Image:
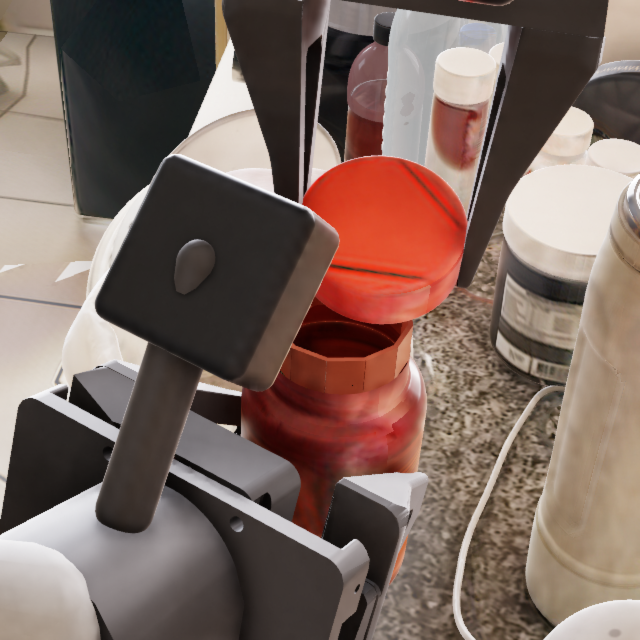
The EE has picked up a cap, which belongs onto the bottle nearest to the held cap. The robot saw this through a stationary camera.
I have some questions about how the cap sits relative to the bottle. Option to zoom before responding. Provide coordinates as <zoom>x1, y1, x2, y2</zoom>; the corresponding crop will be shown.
<zoom>240, 110, 560, 430</zoom>
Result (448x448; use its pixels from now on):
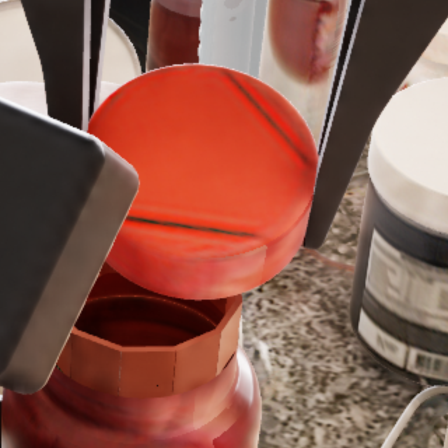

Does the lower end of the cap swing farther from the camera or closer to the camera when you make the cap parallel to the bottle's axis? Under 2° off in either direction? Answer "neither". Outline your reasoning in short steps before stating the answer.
If it were straight, the cap would be seen about 52° from end-on
It's seen about 34° from end-on
Its top leans 52 - 34 = 18° closer to the camera, so its lower end points farther from the camera
So: closer

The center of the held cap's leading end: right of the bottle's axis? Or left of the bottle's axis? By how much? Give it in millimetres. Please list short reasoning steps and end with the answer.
Lower end at [194, 202], bottle at [141, 283]
Gap along the axis ≈ 13.4 mm
Pushed straight on, it lands at [190, 254]
Its miss has a component of 46.7 px right
Scale that way ≈ 4.88 px/mm
Offset = 46.7 / 4.88 = 9.6 mm
So: 9.6 mm right

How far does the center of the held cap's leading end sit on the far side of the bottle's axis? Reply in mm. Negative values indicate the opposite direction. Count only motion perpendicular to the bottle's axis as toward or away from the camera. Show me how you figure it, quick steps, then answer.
Lower end at [194, 202], bottle at [141, 283]
Gap along the axis ≈ 13.4 mm
Pushed straight on, it lands at [190, 254]
Its miss has a component of 33.2 px farther from the camera
Scale that way ≈ 3.14 px/mm
Offset = 33.2 / 3.14 = 10.6 mm
So: 10.6

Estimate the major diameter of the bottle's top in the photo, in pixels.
201

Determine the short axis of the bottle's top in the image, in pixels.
130

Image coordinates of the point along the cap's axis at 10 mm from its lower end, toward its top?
[198, 174]

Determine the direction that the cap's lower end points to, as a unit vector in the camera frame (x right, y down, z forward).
[-0.02, 0.52, 0.86]
